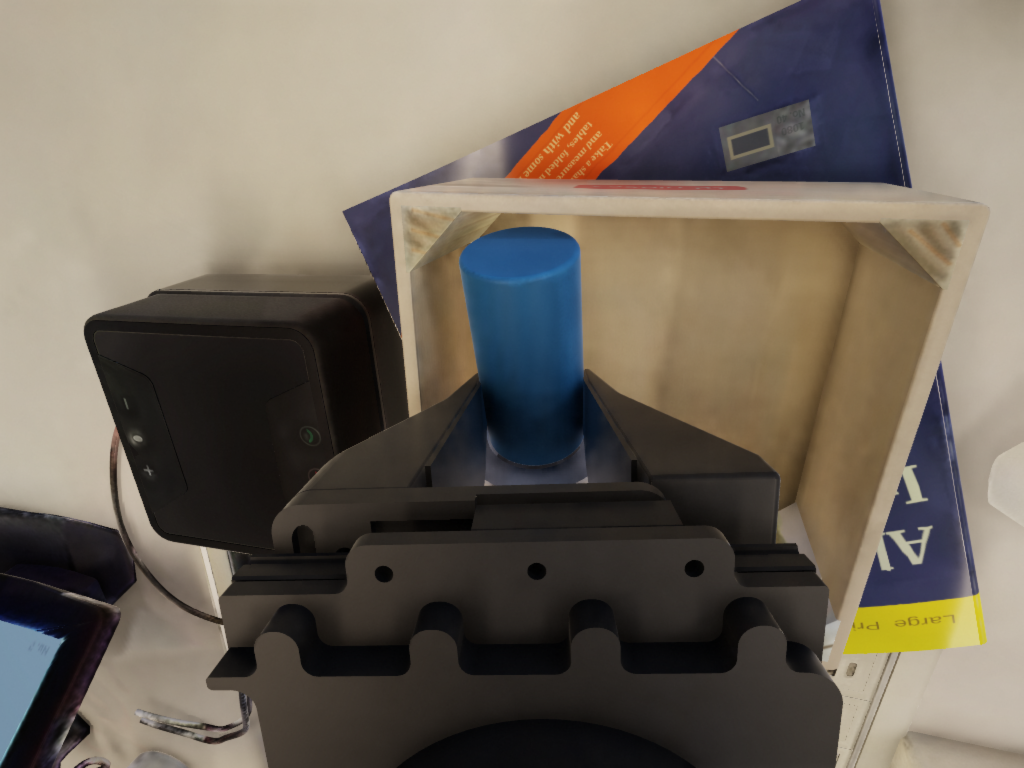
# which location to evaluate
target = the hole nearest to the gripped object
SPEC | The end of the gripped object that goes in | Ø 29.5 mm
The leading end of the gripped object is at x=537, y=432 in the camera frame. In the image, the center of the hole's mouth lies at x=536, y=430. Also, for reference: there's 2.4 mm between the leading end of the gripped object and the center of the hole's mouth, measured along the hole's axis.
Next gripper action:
Tilt the gripped object's back end 4 degrees toward the viewer, pivoting on its leading end. Shift the gripped object 3.1 mm away from the viewer. Then guide it straight in.
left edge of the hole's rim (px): x=487, y=435
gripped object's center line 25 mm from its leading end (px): x=530, y=367
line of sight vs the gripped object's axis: 47 degrees
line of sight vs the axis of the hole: 43 degrees
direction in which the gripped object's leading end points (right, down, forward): [0.10, 0.78, 0.62]
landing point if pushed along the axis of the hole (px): x=537, y=437
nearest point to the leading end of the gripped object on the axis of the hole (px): x=535, y=424
